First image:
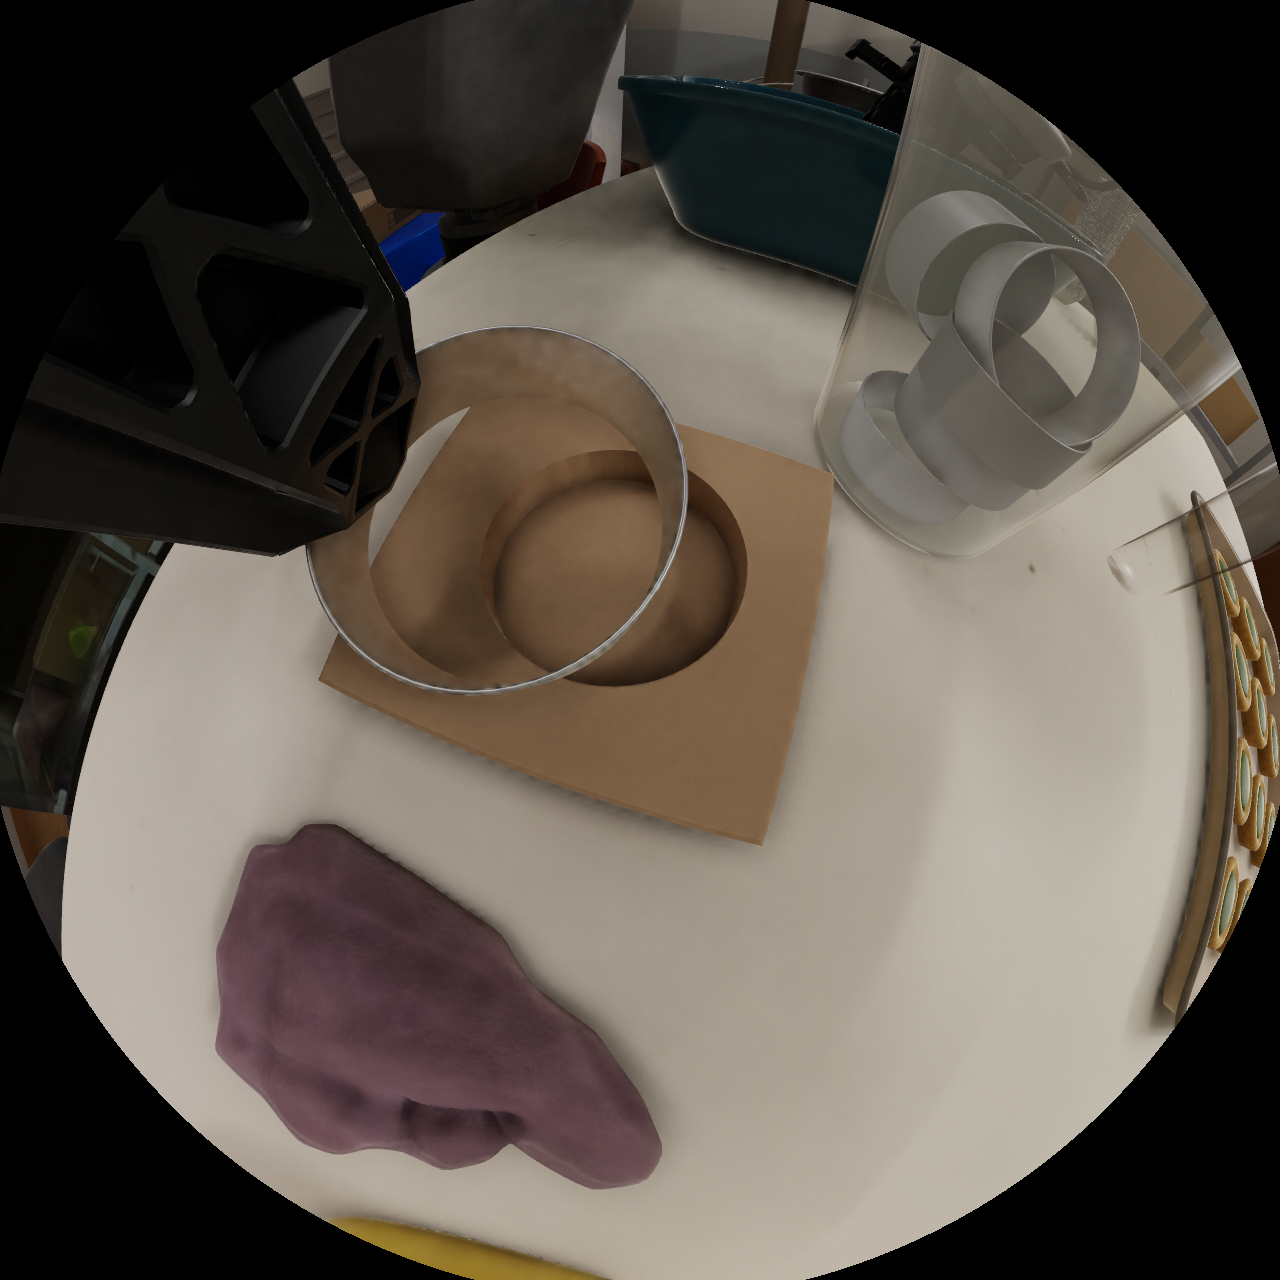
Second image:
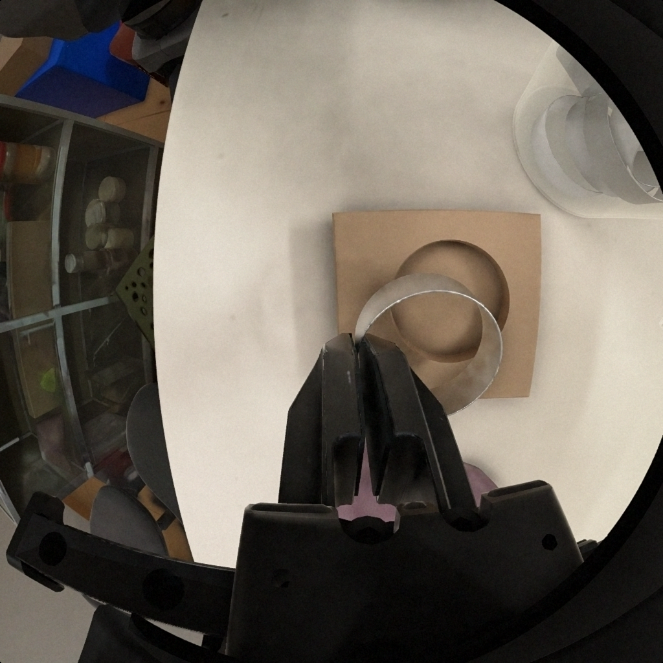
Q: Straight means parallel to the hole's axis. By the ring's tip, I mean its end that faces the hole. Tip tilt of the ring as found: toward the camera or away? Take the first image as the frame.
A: As found, the tip is tilted 15° away from the camera.
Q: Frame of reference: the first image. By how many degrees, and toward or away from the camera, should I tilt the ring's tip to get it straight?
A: 15 degrees, toward the camera.
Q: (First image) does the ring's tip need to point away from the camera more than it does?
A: no
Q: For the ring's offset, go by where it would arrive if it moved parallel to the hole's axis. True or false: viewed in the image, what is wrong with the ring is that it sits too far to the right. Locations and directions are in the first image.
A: False
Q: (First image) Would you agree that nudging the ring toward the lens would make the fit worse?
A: Yes
